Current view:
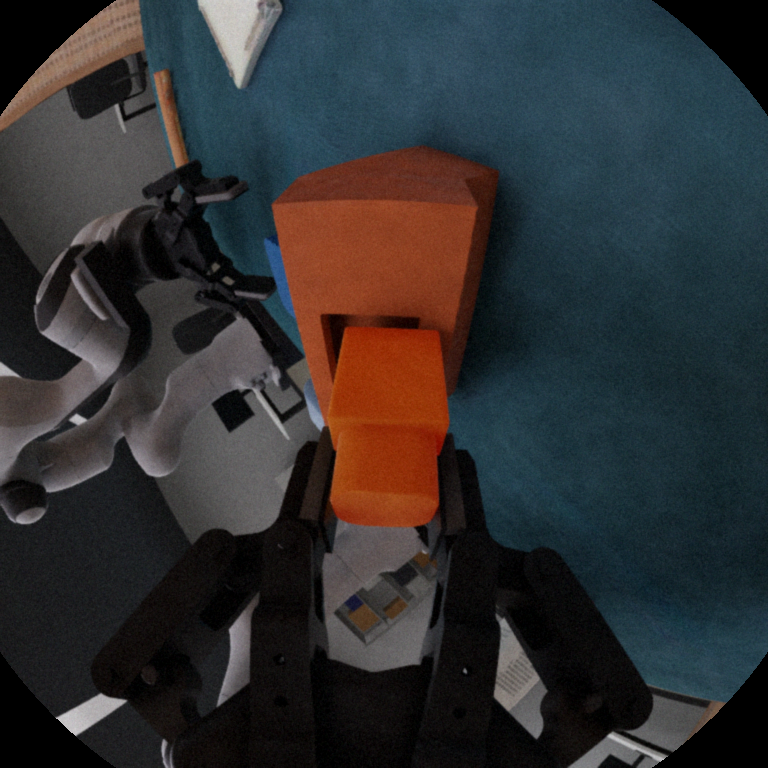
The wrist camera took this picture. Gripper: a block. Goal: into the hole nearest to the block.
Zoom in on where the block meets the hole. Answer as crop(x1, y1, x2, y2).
crop(220, 310, 550, 640)
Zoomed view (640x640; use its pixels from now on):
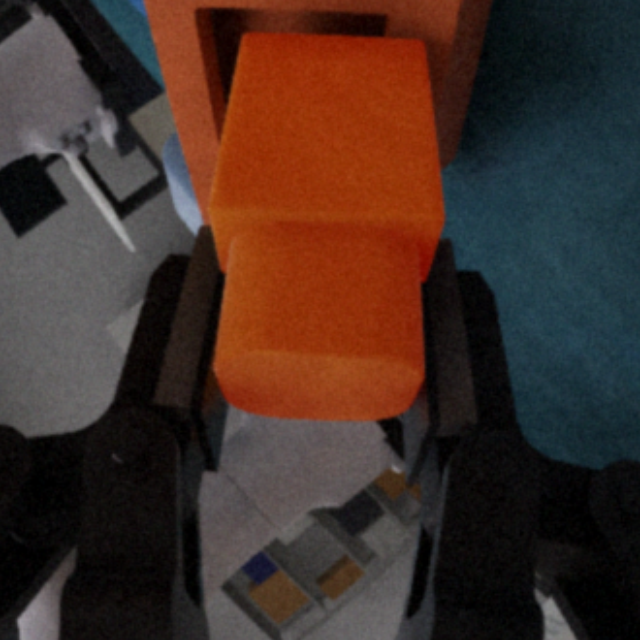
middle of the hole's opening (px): (295,129)
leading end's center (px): (328,154)
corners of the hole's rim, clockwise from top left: (192,7), (391,14), (366,214), (231,206)
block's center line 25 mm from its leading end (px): (324,256)
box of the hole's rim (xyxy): [192, 7, 391, 214]
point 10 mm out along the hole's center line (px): (291,168)
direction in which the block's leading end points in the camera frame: [0.04, -0.74, 0.67]
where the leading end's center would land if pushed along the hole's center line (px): (329,137)
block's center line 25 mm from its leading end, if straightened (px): (321,261)
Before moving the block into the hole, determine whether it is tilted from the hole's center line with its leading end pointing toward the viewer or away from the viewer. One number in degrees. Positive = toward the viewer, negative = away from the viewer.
-4.5
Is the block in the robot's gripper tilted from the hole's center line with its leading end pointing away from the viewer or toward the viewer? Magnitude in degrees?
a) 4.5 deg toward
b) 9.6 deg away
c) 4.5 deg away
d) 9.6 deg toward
c
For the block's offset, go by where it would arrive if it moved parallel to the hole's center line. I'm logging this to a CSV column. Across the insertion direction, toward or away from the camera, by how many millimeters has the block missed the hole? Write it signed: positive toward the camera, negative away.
-2
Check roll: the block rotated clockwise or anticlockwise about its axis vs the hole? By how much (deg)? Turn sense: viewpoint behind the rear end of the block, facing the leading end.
clockwise, 0.5 deg
